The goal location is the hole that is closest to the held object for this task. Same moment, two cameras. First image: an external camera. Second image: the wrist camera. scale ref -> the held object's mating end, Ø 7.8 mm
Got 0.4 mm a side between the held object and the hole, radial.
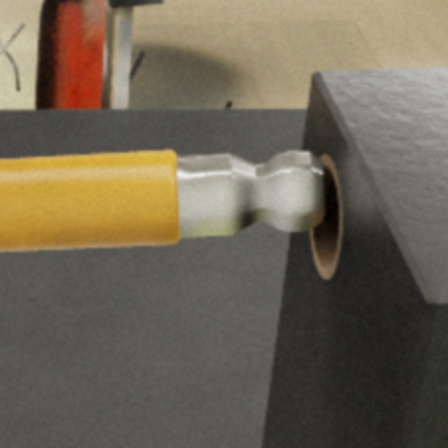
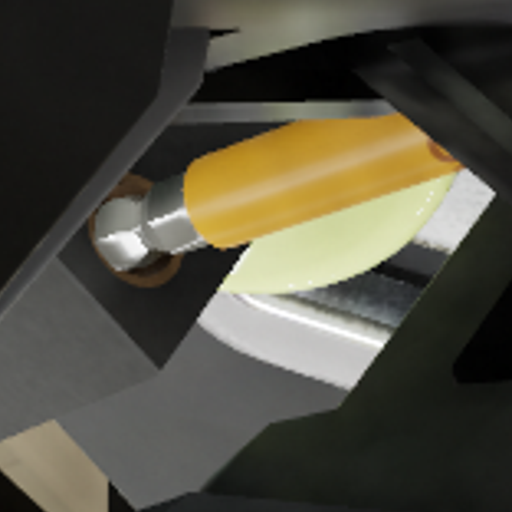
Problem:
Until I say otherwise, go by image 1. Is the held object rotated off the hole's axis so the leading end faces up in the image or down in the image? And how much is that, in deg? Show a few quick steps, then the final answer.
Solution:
Leading end at [323, 189]
10 mm back along its center line: [196, 196]
If it were straight, that would be at [198, 193]
The difference has a component of 2.5 px down in the image
At about 12.34 px/mm, that's 2.5 / 12.34 = 0.2 mm
Its rear end leans asin(0.2 / 10) = 1° that way, so its leading end points up in the image
So: 1° up
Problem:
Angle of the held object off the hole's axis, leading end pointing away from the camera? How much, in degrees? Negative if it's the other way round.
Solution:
-11
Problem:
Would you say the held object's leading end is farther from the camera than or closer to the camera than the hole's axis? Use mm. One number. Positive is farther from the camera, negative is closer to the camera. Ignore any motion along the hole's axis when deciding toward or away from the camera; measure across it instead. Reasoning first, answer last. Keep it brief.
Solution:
Image 1: leading end at [323, 189], hole at [325, 217]
Image 2: leading end at [111, 239], hole at [136, 229]
Let g be the gap along the axis, d the offset away from image 1's camera, and s the offset downward in image 1
s ≈ -2.2 mm
In image 1 it looks 0.1 mm out along the axis: 0.97 g + 0.25 d = 0.1
In image 2 it looks -0.3 mm across the axis (down is positive): 0.64 d - 0.77 s = -0.3
Solving: g = 0.9 mm, d = -3.1 mm
So: -3.1
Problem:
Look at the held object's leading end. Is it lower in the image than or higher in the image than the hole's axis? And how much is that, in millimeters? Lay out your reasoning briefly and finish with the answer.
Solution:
Leading end at [323, 189], hole at [325, 217]
Gap along the axis ≈ 0.9 mm
Pushed straight in, it lands at [334, 189]
Its miss has a component of 27.3 px up in the image
Scale that way ≈ 12.3 px/mm
Offset = 27.3 / 12.3 = 2.2 mm
So: 2.2 mm higher
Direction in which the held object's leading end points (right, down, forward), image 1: [0.98, -0.04, -0.22]
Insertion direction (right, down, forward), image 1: [1.00, -0.03, -0.03]
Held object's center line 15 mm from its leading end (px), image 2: [244, 191]
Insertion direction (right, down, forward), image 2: [-0.61, 0.33, 0.72]
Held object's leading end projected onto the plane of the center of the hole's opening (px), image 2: [105, 242]
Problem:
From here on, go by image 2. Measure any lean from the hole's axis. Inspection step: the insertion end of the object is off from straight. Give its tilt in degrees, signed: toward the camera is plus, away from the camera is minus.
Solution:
9°
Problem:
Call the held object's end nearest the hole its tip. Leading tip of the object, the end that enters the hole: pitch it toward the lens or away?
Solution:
Away
